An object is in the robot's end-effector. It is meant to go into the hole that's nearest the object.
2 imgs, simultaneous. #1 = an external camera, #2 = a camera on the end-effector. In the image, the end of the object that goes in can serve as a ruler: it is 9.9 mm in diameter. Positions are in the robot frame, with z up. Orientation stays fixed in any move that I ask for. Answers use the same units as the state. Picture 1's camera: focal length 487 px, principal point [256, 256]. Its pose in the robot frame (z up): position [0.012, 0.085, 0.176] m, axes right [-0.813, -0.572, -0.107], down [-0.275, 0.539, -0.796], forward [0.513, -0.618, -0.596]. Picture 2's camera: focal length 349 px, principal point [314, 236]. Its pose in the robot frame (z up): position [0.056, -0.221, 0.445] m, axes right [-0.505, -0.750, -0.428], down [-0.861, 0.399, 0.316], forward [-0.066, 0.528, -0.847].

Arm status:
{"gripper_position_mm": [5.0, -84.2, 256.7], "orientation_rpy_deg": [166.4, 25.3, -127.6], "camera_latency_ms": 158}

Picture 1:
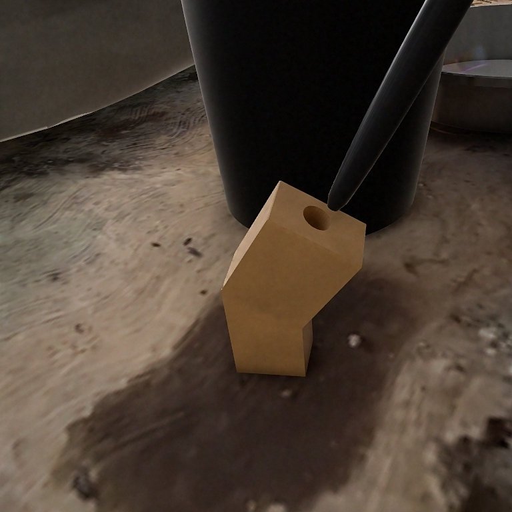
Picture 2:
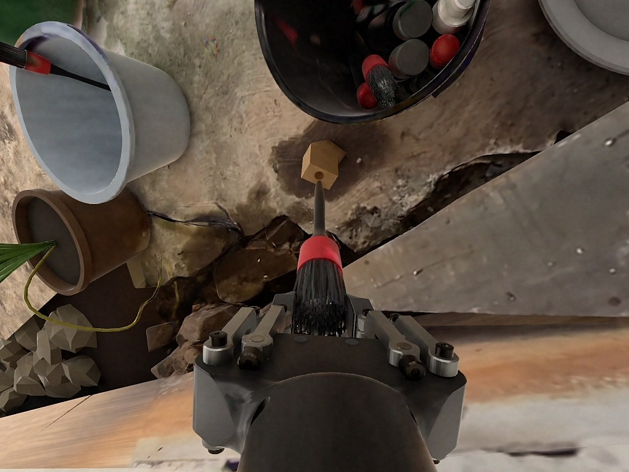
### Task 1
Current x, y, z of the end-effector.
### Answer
[5.0, -84.2, 256.7]

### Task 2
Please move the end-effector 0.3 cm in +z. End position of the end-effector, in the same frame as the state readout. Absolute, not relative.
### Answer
[5.0, -84.2, 259.7]
